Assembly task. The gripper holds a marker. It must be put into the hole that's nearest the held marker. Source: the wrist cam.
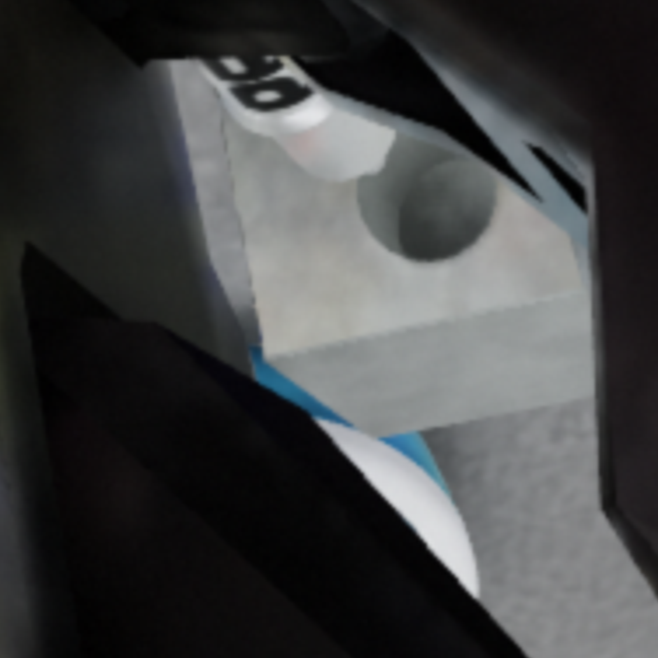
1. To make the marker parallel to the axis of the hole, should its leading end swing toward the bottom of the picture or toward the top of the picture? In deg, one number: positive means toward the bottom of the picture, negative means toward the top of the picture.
-7
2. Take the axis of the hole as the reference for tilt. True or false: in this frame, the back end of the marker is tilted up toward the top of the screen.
True
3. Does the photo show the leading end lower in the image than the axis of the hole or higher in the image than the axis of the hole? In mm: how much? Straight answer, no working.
Higher, 1.9 mm
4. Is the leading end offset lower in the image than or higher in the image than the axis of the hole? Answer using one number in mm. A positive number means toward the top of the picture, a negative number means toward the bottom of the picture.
1.9
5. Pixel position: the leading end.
x=375, y=163
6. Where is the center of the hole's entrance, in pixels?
x=425, y=189
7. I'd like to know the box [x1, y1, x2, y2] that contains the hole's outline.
[356, 119, 496, 262]
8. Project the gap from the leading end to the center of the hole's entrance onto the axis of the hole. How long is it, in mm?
4.5 mm
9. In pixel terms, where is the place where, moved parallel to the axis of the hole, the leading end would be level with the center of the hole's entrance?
x=390, y=178
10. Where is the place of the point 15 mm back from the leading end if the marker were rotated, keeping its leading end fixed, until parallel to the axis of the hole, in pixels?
x=320, y=112
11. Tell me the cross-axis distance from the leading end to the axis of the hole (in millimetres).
3.7 mm
